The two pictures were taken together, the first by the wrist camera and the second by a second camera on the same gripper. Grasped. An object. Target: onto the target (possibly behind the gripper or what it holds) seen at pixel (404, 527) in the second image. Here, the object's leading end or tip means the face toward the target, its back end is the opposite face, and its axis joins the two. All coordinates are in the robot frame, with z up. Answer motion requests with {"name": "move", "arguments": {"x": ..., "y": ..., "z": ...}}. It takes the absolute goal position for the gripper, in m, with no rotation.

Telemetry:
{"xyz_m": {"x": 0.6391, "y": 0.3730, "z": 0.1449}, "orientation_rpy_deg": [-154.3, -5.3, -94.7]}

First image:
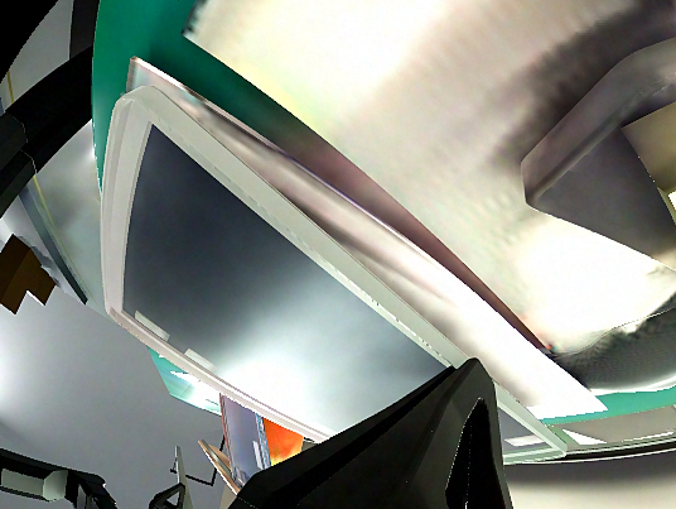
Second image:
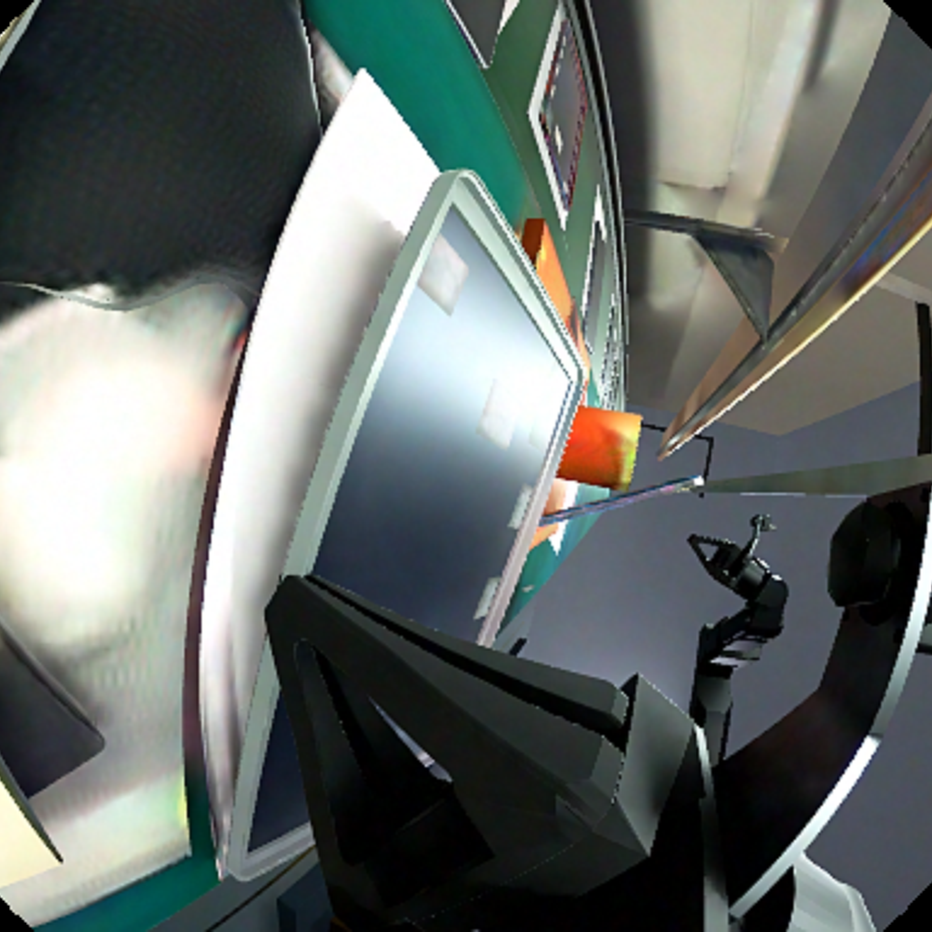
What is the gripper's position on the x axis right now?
0.6391 m

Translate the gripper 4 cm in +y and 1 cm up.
{"name": "move", "arguments": {"x": 0.6391, "y": 0.4130, "z": 0.1549}}
